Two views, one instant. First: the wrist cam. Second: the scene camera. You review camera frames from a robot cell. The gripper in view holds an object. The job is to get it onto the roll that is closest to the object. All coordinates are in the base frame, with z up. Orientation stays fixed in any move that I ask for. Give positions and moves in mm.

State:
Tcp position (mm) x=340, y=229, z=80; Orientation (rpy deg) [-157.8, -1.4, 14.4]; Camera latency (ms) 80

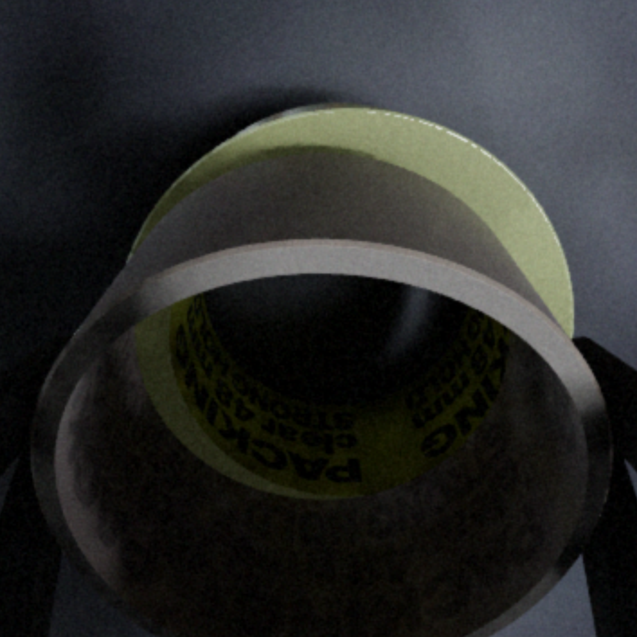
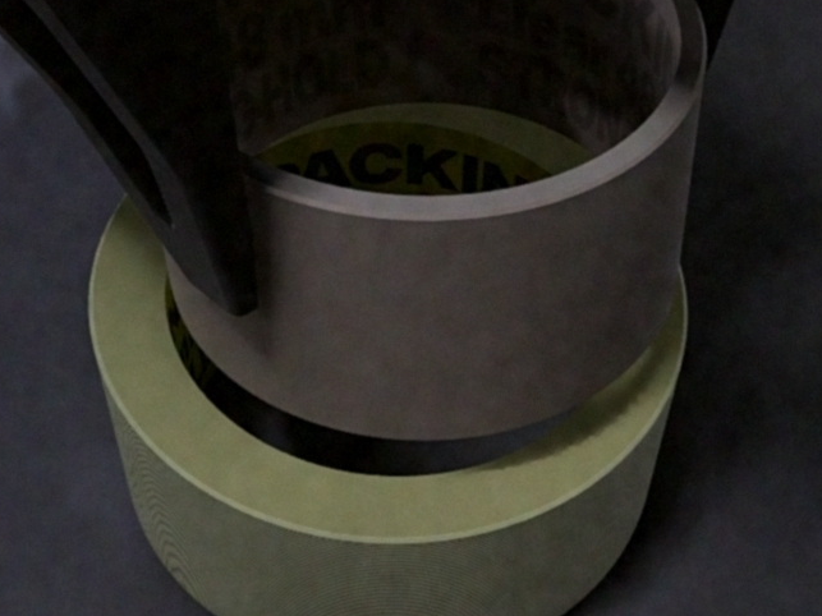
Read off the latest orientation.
[-157.8, -1.4, 14.4]
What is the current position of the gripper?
x=340, y=229, z=80
